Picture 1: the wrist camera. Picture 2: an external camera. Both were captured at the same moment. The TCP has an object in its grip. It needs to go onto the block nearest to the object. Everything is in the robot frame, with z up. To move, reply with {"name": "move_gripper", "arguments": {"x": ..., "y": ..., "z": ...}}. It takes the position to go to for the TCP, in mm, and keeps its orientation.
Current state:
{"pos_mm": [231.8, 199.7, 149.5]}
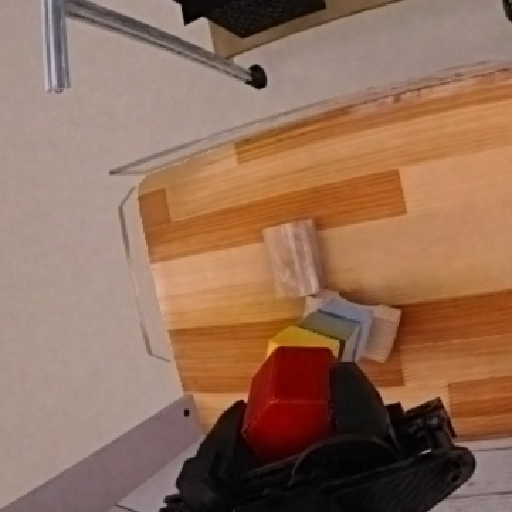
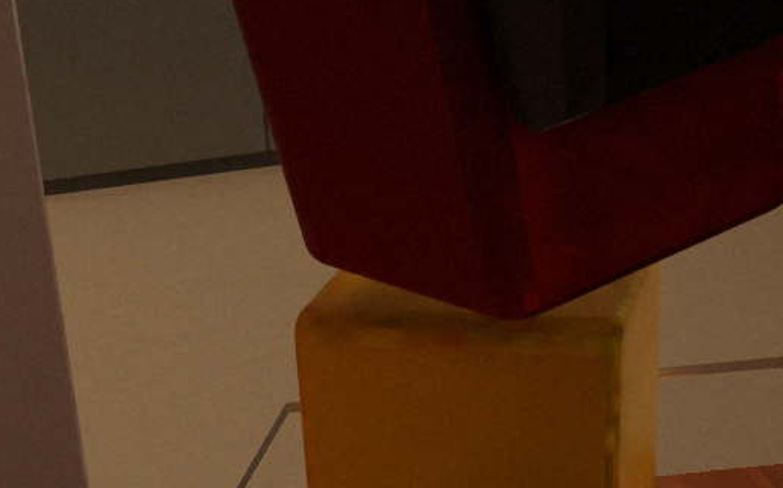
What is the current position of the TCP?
[231.8, 199.7, 149.5]
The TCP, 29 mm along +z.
{"name": "move_gripper", "arguments": {"x": 231.8, "y": 199.7, "z": 178.5}}
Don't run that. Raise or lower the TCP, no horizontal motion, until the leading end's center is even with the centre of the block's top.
{"name": "move_gripper", "arguments": {"x": 231.8, "y": 199.7, "z": 135.5}}
